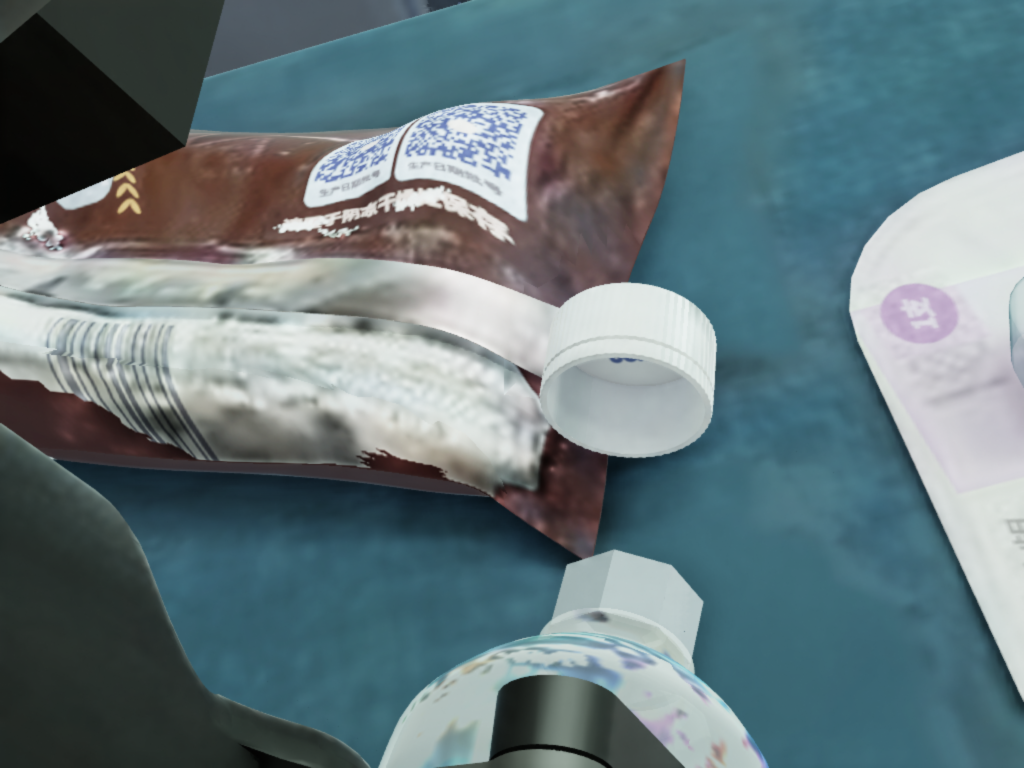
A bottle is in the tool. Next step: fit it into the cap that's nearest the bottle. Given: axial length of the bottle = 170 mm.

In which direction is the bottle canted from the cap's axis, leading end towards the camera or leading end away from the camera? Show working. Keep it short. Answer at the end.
If it were straight, the bottle would be seen about 58° from end-on
It's seen about 51° from end-on
Its tail end leans 58 - 51 = 7° towards the camera, so its leading end points away from the camera
Answer: away
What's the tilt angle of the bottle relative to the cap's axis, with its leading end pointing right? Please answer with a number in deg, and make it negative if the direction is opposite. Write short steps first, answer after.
Leading end at (629, 600)
10 mm back along its center line: (618, 647)
If it were straight, that would be at (624, 653)
The difference has a component of 6.6 px left
At about 6.17 px/mm, that's 6.6 / 6.17 = 1.1 mm
Its tail end leans asin(1.1 / 10) = 6° that way, so its leading end points right
Answer: 6
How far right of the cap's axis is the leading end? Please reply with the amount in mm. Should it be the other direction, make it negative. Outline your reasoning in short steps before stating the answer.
Leading end at (629, 600), cap at (625, 407)
Gap along the axis ≈ 35.6 mm
Pushed straight in, it lands at (647, 429)
Its miss has a component of 23.9 px right
Scale that way ≈ 5.71 px/mm
Offset = 23.9 / 5.71 = 4.2 mm
Answer: 4.2
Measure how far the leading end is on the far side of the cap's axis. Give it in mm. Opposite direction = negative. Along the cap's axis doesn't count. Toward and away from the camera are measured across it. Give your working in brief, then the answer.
Leading end at (629, 600), cap at (625, 407)
Gap along the axis ≈ 35.6 mm
Pushed straight in, it lands at (647, 429)
Its miss has a component of 19.8 px away from the camera
Scale that way ≈ 3.43 px/mm
Offset = 19.8 / 3.43 = 5.8 mm
Answer: 5.8
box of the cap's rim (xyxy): [547, 357, 704, 454]
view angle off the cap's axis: 53°
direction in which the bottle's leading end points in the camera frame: [0.22, -0.68, 0.70]
